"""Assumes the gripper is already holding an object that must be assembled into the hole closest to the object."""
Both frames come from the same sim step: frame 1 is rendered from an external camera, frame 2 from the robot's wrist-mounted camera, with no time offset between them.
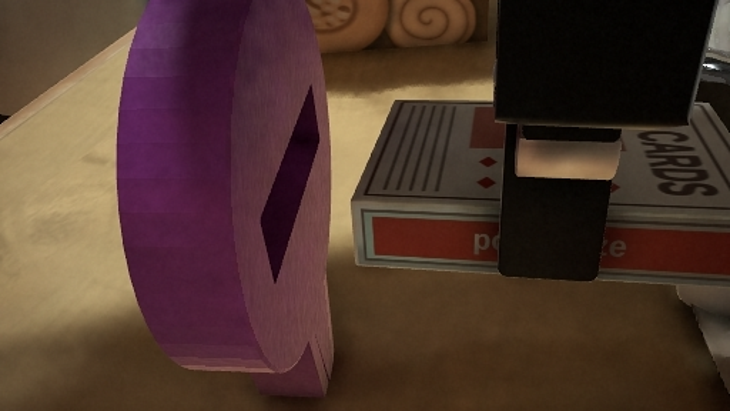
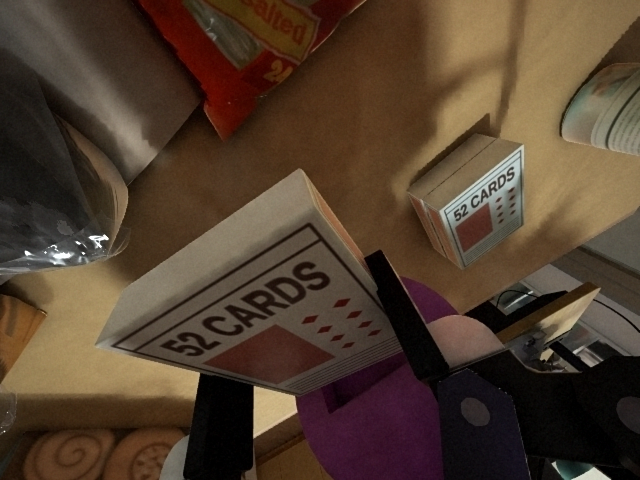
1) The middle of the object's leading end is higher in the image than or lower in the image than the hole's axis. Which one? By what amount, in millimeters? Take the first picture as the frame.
0.1 mm higher
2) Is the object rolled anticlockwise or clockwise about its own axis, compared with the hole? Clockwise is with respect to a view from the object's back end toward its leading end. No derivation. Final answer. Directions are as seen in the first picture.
Clockwise
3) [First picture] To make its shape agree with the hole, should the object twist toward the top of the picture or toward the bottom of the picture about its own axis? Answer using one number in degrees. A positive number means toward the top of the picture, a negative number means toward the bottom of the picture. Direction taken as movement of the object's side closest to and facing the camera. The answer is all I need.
-8
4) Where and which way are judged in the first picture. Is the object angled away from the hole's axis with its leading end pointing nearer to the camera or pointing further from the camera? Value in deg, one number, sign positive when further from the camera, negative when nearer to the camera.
4
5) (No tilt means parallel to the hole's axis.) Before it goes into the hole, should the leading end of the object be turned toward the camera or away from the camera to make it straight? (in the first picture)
toward
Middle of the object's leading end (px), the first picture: (377, 172)
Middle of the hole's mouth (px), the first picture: (295, 173)
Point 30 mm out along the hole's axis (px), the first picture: (402, 172)
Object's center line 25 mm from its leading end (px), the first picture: (469, 175)
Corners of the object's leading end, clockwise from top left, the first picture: (394, 98), (396, 152), (354, 267), (349, 200)
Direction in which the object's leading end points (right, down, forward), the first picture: [-0.98, -0.04, 0.20]
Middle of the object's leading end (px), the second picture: (350, 352)
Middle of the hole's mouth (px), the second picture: (369, 361)
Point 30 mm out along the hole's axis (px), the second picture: (342, 349)
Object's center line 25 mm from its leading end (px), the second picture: (325, 337)
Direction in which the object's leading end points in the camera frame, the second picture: [0.50, 0.58, 0.65]
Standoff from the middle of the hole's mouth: 23.1 mm
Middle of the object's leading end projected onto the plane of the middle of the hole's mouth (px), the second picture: (369, 362)
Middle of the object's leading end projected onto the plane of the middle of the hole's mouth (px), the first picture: (295, 172)
